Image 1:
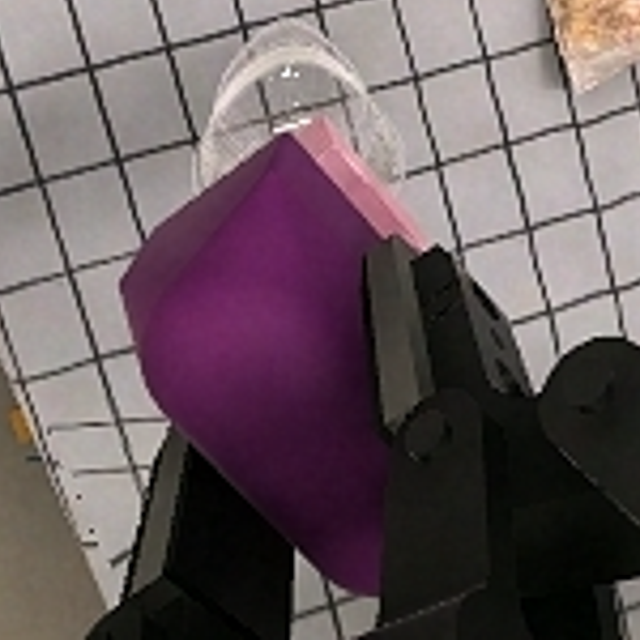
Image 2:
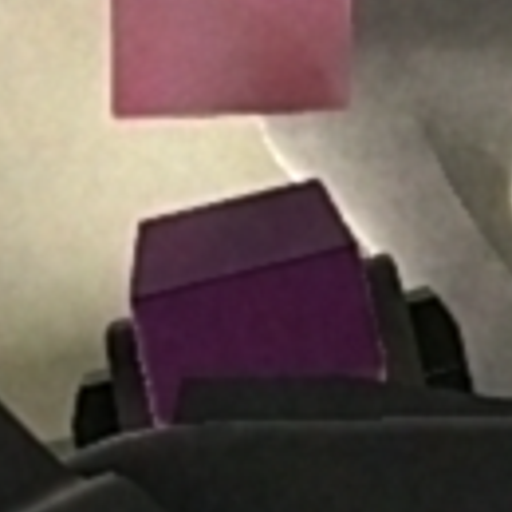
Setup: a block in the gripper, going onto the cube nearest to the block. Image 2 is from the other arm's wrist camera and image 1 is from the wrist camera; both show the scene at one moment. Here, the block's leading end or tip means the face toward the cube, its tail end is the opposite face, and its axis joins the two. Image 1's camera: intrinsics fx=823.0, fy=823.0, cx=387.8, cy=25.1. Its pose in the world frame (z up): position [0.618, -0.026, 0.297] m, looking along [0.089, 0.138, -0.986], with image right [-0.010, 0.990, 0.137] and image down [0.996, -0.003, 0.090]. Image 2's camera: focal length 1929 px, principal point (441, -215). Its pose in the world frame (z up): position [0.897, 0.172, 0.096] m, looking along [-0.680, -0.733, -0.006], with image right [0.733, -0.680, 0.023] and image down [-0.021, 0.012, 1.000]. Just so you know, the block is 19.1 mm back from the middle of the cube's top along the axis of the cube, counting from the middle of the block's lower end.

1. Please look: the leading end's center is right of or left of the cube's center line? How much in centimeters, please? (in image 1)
0.0 cm
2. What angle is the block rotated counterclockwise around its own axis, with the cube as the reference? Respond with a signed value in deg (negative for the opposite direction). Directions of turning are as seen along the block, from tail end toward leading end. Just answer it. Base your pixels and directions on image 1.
-1.8
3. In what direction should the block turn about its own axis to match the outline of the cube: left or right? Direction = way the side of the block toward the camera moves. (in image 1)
Left
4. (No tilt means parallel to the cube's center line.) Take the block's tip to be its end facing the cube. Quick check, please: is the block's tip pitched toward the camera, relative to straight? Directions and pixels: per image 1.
Yes
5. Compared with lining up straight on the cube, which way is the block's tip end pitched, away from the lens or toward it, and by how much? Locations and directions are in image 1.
Toward the lens, 7.6°
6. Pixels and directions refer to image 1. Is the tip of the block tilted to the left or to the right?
The tip is tilted to the right.
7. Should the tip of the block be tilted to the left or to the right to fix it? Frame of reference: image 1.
The tip should be tilted to the left.
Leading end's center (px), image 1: (333, 309)
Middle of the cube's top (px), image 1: (326, 266)
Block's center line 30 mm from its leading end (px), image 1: (323, 433)
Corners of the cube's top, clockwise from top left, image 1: (199, 258), (333, 143), (448, 273), (319, 385)
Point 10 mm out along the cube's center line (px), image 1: (330, 286)
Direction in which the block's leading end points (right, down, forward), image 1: [-0.02, -0.24, 0.97]
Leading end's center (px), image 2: (235, 230)
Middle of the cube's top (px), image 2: (230, 99)
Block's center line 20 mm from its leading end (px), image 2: (264, 364)
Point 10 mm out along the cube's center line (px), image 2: (232, 167)
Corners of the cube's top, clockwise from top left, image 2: (120, 86), (337, 77), (353, 113), (107, 124)
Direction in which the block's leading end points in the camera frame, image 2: [-0.21, -0.98, 0.02]
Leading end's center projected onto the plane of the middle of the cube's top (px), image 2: (232, 99)
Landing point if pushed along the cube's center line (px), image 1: (326, 267)
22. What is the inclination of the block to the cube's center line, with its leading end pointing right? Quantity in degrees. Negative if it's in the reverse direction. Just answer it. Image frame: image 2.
-10.8
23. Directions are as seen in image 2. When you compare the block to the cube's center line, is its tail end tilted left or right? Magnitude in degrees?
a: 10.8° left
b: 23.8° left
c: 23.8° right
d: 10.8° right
d
